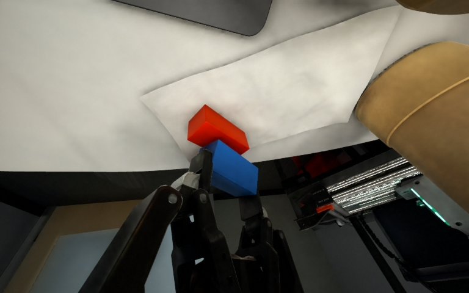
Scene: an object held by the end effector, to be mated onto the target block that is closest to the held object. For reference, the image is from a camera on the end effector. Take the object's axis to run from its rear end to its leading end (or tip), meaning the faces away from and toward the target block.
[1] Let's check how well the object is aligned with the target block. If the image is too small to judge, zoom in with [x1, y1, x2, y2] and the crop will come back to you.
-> [170, 90, 300, 220]
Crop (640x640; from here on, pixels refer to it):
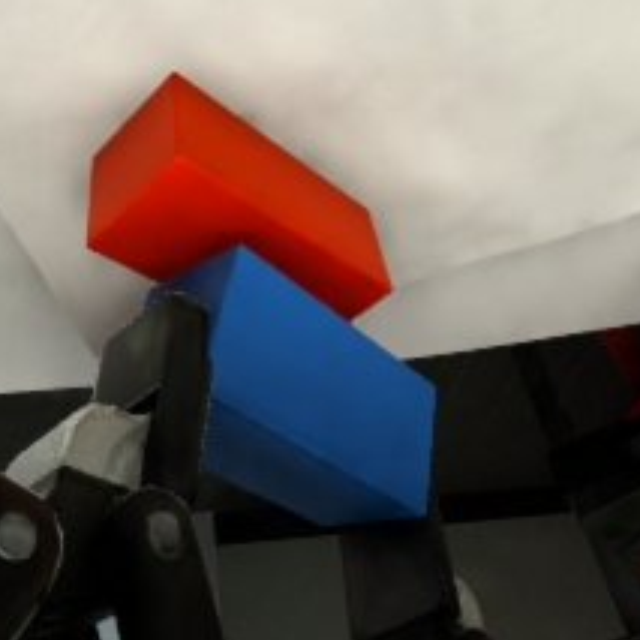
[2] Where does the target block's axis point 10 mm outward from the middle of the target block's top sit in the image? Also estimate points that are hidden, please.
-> (257, 311)
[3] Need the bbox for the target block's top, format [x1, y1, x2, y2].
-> [81, 154, 397, 356]
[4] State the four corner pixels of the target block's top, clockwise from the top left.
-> (81, 249), (178, 154), (397, 292), (305, 356)
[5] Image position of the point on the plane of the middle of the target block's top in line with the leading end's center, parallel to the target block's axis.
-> (294, 308)
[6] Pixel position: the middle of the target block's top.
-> (252, 272)
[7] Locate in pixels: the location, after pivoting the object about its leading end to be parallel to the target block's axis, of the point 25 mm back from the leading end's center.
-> (319, 446)
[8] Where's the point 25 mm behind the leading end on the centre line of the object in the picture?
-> (276, 452)
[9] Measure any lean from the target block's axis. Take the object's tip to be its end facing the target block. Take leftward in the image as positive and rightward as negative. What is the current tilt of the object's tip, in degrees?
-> -19°
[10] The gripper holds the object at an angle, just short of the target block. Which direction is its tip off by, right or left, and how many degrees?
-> Right, 19 degrees
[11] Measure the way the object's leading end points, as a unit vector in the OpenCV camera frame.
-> [0.16, -0.81, 0.57]
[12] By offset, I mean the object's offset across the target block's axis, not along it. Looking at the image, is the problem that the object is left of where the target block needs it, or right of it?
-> It's right of it.
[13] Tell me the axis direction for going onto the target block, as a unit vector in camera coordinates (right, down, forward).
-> [-0.16, -0.74, 0.65]
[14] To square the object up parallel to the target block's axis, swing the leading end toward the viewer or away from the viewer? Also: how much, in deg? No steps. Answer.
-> away, 5°
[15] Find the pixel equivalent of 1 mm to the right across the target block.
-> 5.0
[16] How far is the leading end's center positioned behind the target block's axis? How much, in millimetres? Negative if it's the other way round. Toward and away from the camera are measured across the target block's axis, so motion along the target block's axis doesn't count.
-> 14
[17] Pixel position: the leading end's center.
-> (299, 338)
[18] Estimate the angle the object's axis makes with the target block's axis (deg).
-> 19°
